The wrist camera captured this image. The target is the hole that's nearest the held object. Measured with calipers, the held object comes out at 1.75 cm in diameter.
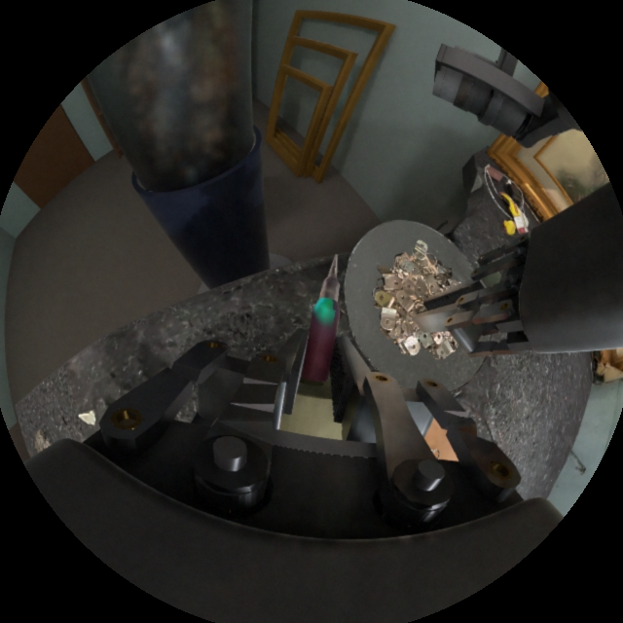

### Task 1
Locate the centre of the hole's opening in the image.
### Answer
(309, 381)
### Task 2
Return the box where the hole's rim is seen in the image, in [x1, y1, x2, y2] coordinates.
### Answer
[295, 377, 323, 386]
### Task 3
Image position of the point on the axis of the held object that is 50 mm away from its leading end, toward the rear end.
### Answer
(328, 302)
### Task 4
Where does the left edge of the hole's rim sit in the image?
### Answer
(295, 378)
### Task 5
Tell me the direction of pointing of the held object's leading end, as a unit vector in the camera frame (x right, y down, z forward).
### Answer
[-0.18, 0.97, -0.18]
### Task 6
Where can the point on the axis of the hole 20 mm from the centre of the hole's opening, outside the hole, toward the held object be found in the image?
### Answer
(315, 353)
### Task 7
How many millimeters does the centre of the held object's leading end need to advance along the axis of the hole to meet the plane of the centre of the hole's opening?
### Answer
4.7 mm
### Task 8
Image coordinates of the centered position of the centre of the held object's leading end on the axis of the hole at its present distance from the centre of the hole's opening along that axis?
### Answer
(311, 374)
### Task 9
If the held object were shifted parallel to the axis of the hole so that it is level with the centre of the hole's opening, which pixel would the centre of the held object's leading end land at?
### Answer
(312, 386)
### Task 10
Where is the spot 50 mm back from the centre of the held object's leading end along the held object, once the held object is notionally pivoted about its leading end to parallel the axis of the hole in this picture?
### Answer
(328, 300)
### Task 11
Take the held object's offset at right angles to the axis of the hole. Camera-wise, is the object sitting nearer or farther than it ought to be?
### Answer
nearer
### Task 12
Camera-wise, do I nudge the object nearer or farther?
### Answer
farther
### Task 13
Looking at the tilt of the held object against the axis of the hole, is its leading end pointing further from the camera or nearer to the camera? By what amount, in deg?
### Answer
nearer, 6.2°
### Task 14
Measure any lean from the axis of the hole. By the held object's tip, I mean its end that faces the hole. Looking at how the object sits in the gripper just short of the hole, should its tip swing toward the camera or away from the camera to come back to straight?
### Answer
Its tip should swing 6.2° away from the camera.
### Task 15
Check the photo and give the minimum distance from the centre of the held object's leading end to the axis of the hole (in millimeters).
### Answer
11.3 mm
